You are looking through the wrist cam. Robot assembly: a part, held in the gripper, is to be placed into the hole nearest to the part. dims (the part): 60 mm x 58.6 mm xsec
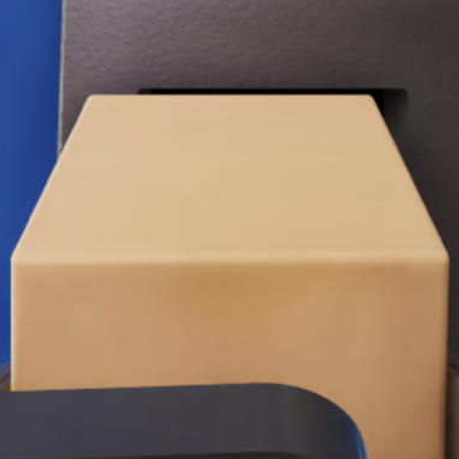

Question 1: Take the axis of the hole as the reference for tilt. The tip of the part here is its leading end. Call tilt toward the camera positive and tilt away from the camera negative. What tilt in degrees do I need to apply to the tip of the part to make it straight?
-11°

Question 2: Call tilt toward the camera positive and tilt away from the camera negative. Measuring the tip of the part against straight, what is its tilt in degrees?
+11°

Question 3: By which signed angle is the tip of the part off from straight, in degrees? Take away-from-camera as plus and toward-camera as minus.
-11°

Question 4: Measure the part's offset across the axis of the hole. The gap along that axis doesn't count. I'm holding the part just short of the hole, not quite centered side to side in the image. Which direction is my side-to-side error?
Leftward.

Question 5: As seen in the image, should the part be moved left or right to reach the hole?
Right

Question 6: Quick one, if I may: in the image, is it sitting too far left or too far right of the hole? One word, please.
left

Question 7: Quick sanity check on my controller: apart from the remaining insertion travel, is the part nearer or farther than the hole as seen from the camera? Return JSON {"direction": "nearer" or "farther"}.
{"direction": "nearer"}
